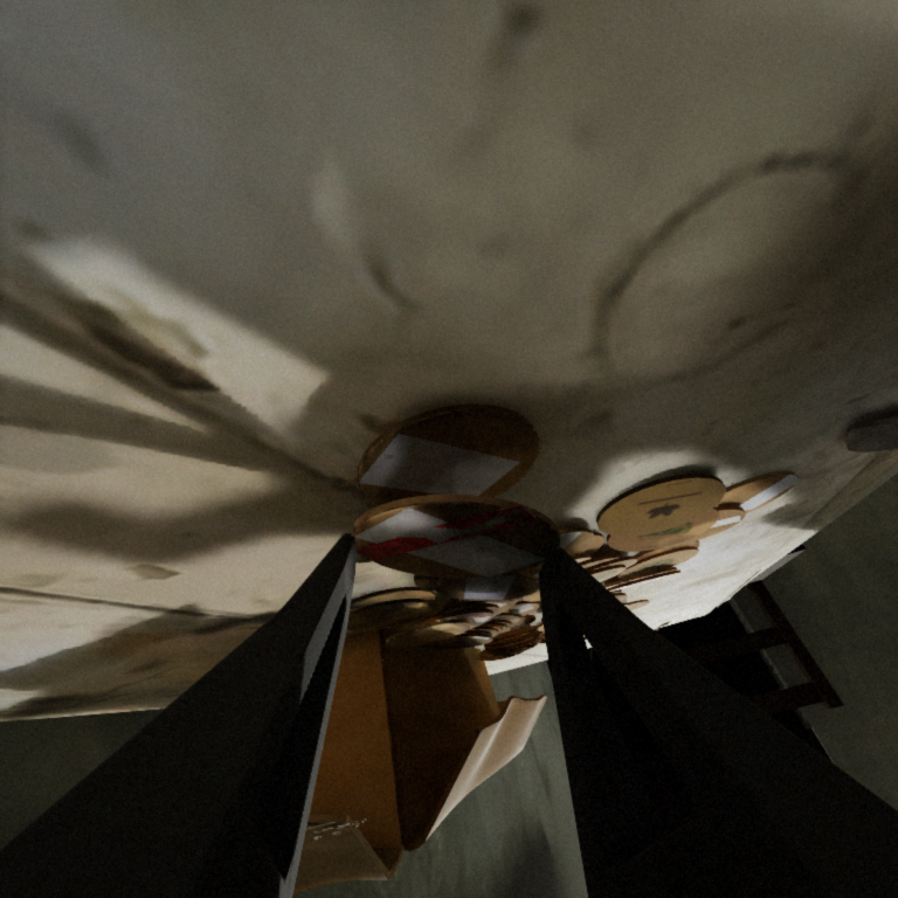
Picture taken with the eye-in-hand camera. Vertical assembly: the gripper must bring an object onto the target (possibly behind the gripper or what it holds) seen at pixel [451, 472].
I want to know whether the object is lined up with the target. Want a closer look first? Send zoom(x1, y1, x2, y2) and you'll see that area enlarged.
zoom(240, 350, 660, 770)
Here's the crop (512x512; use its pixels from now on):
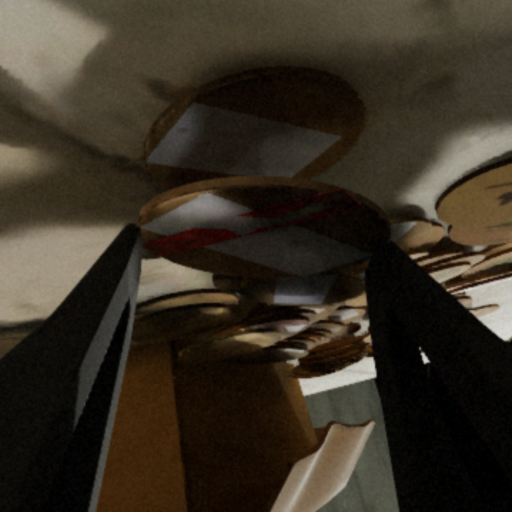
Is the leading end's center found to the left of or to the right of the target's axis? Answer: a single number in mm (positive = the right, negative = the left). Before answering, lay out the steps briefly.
Leading end at [262, 233], target at [258, 148]
Gap along the axis ≈ 21.5 mm
Pushed straight on, it lands at [244, 154]
Its miss has a component of 14.9 px to the left
Scale that way ≈ 3.98 px/mm
Offset = 14.9 / 3.98 = 3.7 mm
Answer: -3.7
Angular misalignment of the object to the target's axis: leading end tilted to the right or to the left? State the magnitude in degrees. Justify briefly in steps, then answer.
Leading end at [262, 233]
10 mm back along its center line: [261, 278]
If it were straight, that would be at [272, 277]
The difference has a component of 10.9 px to the left
At about 4.67 px/mm, that's 10.9 / 4.67 = 2.3 mm
Its rear end leans asin(2.3 / 10) = 13° that way, so its leading end points to the right
Answer: right, 13°
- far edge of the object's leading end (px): [273, 270]
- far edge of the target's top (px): [268, 196]
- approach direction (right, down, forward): [-0.21, -0.80, 0.57]
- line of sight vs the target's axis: 59°
